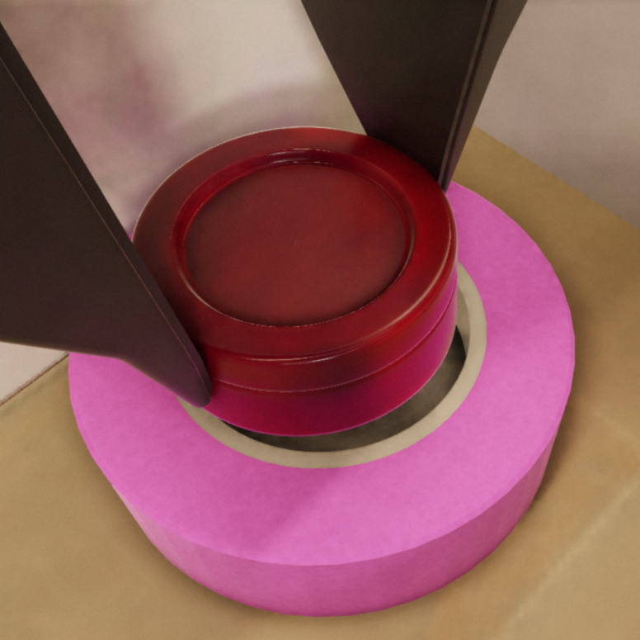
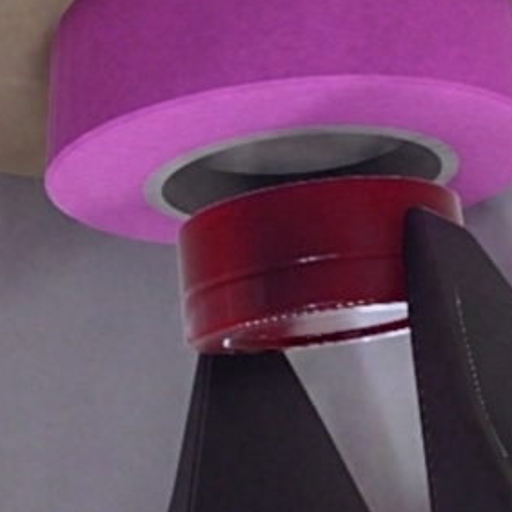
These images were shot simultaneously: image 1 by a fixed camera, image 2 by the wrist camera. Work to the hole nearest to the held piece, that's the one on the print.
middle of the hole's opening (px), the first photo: (327, 325)
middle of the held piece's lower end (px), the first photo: (309, 309)
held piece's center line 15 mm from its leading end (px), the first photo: (296, 240)
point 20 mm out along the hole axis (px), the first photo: (315, 238)
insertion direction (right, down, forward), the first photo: [-0.04, 0.53, 0.84]
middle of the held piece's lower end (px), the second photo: (319, 221)
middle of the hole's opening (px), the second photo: (304, 185)
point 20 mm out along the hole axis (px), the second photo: (315, 308)
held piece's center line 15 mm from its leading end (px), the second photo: (331, 318)
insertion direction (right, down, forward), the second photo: [-0.11, -0.90, 0.42]
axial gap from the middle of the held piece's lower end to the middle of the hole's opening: 7.0 mm
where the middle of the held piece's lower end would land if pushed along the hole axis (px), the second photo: (315, 179)
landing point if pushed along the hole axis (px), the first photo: (314, 337)
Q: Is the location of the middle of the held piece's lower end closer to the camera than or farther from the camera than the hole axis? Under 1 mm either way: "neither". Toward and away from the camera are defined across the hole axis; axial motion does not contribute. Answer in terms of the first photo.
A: closer
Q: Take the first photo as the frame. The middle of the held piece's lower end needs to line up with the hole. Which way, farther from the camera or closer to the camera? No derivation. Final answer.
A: farther
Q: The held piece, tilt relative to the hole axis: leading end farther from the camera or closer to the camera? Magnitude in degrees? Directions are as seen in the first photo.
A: closer, 0.7 deg
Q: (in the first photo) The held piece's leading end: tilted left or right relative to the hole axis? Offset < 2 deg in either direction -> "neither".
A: neither
